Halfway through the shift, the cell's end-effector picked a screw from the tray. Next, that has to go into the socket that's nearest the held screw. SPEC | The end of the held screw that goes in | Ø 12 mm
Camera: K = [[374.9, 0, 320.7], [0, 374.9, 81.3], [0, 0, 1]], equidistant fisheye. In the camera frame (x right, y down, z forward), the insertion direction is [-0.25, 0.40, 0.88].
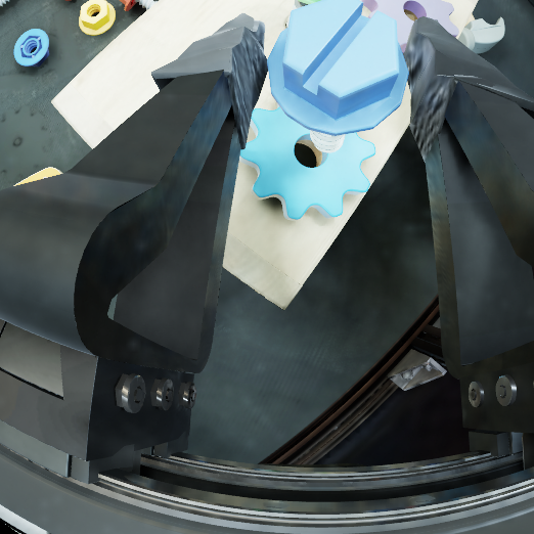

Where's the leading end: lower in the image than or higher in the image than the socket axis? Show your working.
Leading end at (328, 138), socket at (311, 150)
Gap along the axis ≈ 14.3 mm
Pushed straight in, it lands at (318, 148)
Its miss has a component of 2.6 px up in the image
Scale that way ≈ 2.51 px/mm
Offset = 2.6 / 2.51 = 1.0 mm
Answer: Higher
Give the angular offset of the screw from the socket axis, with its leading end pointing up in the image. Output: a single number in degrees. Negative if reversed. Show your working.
Leading end at (328, 138)
50 mm back along its center line: (341, 63)
If it were straight, that would be at (386, 82)
The difference has a component of 16.5 px up in the image
At about 3.89 px/mm, that's 16.5 / 3.89 = 4.2 mm
Its back end leans asin(4.2 / 50) = 5° that way, so its leading end points down in the image
Answer: -5
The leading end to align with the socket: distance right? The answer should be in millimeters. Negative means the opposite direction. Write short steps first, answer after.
Leading end at (328, 138), socket at (311, 150)
Gap along the axis ≈ 14.3 mm
Pushed straight in, it lands at (318, 148)
Its miss has a component of 6.9 px right
Scale that way ≈ 2.53 px/mm
Offset = 6.9 / 2.53 = 2.7 mm
Answer: -2.7
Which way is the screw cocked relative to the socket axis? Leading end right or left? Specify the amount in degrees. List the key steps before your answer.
Leading end at (328, 138)
50 mm back along its center line: (341, 63)
If it were straight, that would be at (386, 82)
The difference has a component of 42.3 px left
At about 4.05 px/mm, that's 42.3 / 4.05 = 10.4 mm
Its back end leans asin(10.4 / 50) = 12° that way, so its leading end points right
Answer: 12 degrees right
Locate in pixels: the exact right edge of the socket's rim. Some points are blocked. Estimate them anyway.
(327, 151)
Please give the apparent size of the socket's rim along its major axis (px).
34
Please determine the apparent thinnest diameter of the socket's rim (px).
32
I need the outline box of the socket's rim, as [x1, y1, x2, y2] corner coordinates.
[294, 134, 327, 167]
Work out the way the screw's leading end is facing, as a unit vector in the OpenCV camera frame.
[-0.05, 0.49, 0.87]
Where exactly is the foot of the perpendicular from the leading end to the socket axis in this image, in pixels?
(320, 141)
